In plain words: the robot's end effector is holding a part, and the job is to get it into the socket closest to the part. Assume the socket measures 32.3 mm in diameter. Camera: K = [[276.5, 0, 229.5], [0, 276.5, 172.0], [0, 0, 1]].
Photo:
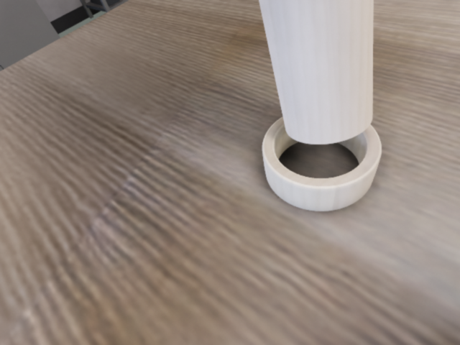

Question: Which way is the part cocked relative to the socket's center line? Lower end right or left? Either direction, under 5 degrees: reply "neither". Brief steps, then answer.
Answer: Lower end at (326, 120)
30 mm back along its center line: (318, 35)
If it were straight, that would be at (334, 40)
The difference has a component of 17.1 px left
At about 3.6 px/mm, that's 17.1 / 3.6 = 4.8 mm
Its top leans asin(4.8 / 30) = 9° that way, so its lower end points right
So: right
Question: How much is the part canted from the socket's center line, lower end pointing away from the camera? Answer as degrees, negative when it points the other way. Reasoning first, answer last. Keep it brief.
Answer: If it were straight, the part would be seen about 48° from end-on
It's seen about 60° from end-on
Its top leans 60 - 48 = 12° away from the camera, so its lower end points toward the camera
So: -12
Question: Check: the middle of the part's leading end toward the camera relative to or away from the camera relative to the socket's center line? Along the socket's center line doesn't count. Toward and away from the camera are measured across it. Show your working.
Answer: Lower end at (326, 120), socket at (318, 142)
Gap along the axis ≈ 5.3 mm
Pushed straight in, it lands at (325, 131)
Its miss has a component of 11.0 px away from the camera
Scale that way ≈ 1.89 px/mm
Offset = 11.0 / 1.89 = 5.8 mm
So: away
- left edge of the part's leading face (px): (285, 125)
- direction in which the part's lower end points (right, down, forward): [0.29, 0.76, 0.58]
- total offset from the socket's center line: 6.2 mm
